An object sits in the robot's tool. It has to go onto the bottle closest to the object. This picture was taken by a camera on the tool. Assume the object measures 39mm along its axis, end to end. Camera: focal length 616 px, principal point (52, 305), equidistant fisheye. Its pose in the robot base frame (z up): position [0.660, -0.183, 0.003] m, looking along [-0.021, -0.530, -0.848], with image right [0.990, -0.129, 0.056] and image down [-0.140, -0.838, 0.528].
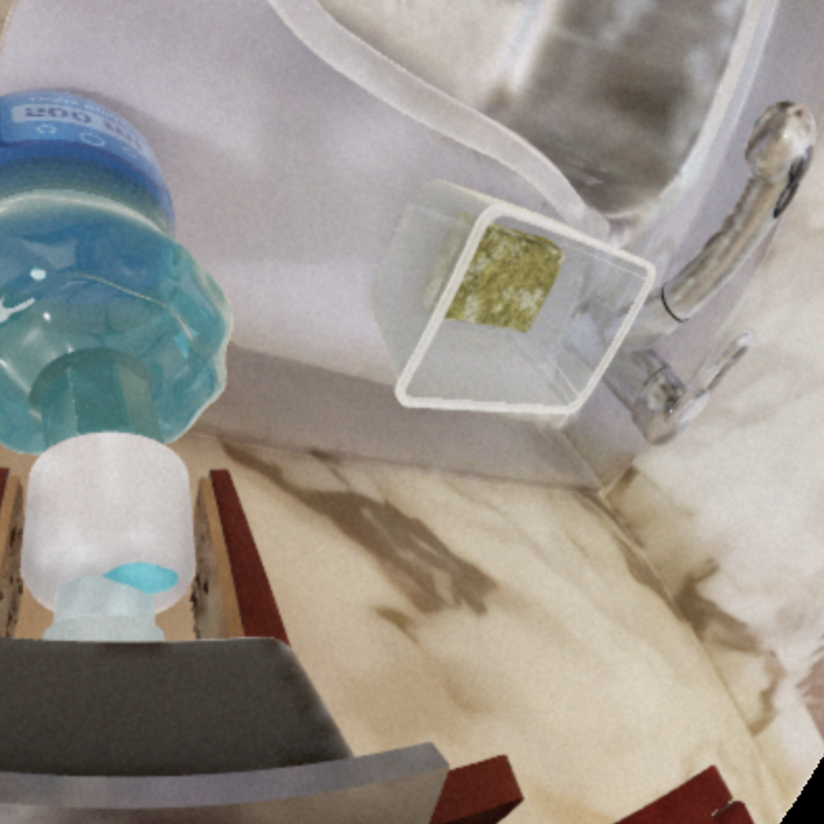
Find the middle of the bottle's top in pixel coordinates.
(105, 471)
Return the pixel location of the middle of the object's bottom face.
(108, 485)
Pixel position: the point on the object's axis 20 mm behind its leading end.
(107, 574)
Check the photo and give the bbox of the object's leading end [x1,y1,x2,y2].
[29, 432, 187, 528]
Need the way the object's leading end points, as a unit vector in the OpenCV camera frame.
[0.06, -0.59, 0.81]
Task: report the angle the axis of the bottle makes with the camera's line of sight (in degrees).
48
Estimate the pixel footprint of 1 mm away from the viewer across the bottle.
3.3
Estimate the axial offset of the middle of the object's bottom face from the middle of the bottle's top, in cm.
0.40
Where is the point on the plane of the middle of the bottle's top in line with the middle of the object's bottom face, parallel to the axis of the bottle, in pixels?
(106, 470)
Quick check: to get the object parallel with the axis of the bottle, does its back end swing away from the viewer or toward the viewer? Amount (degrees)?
3° toward
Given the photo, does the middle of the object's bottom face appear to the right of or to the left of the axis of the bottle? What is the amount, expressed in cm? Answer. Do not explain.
0.01 cm right
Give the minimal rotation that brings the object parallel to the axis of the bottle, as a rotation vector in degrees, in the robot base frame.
[-3, 7, 0]
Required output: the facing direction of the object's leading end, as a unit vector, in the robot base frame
[0.13, 0.05, -0.99]
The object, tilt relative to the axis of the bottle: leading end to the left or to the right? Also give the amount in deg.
8° right
